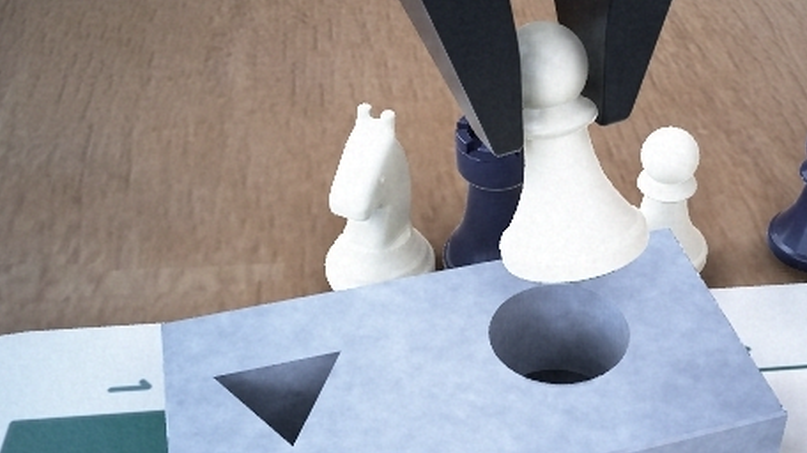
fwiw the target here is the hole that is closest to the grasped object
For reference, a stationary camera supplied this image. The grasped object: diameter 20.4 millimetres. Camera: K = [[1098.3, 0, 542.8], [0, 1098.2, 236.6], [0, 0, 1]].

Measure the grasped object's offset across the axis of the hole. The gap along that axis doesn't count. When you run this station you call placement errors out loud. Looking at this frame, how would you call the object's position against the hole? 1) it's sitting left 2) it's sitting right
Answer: 2
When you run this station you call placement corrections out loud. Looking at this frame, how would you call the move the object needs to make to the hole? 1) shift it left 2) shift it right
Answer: 1
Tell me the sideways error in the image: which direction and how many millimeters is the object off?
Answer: Right, 2 mm
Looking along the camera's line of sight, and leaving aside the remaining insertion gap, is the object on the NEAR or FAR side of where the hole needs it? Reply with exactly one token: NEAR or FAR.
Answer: NEAR
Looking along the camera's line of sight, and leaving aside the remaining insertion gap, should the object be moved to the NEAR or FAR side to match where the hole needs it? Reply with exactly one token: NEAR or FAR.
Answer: FAR
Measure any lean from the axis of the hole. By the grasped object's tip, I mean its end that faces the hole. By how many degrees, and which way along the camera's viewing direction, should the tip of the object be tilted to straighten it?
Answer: 15° away from the camera
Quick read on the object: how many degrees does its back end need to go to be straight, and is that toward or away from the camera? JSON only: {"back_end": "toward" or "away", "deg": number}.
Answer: {"back_end": "toward", "deg": 15}
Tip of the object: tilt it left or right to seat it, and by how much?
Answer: Left by 12°
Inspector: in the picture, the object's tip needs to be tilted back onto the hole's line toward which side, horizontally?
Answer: Left
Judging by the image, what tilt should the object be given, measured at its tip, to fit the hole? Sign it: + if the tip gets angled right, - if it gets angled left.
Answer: -12°
